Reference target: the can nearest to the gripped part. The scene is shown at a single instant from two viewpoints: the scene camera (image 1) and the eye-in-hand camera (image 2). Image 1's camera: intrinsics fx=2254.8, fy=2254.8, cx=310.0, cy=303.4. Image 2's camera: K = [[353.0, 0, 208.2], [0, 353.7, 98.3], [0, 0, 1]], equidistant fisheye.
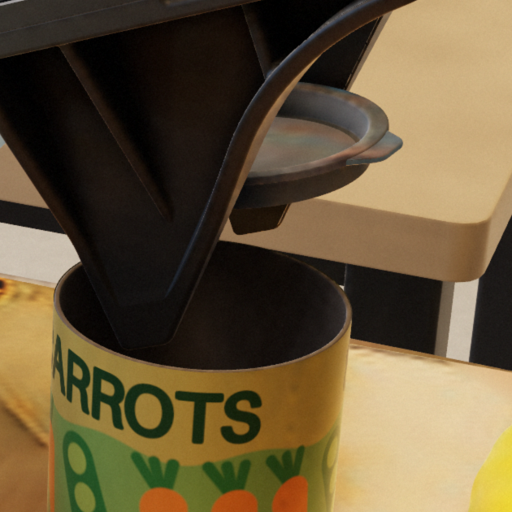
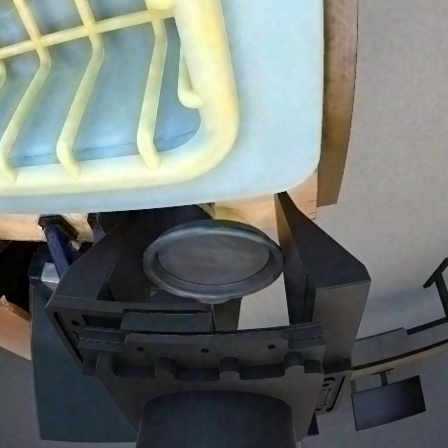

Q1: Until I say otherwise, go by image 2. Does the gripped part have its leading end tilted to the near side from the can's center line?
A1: no
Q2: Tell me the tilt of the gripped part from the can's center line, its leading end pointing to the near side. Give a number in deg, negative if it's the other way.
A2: -7
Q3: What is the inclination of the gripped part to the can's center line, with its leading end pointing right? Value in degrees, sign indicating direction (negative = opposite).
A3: +1
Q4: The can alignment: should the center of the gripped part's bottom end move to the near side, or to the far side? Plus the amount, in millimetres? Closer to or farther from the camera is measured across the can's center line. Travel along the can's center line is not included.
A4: 10.5 mm to the far side
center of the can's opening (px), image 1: (203, 301)
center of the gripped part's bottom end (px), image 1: (241, 162)
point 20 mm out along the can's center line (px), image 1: (209, 217)
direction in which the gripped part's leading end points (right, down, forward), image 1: [0.04, 0.91, 0.40]
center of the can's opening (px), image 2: (155, 228)
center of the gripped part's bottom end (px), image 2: (213, 255)
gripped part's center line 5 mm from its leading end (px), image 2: (213, 264)
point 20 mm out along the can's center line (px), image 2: (152, 261)
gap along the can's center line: 20.2 mm
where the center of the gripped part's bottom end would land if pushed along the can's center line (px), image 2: (212, 221)
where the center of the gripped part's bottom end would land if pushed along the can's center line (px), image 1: (235, 243)
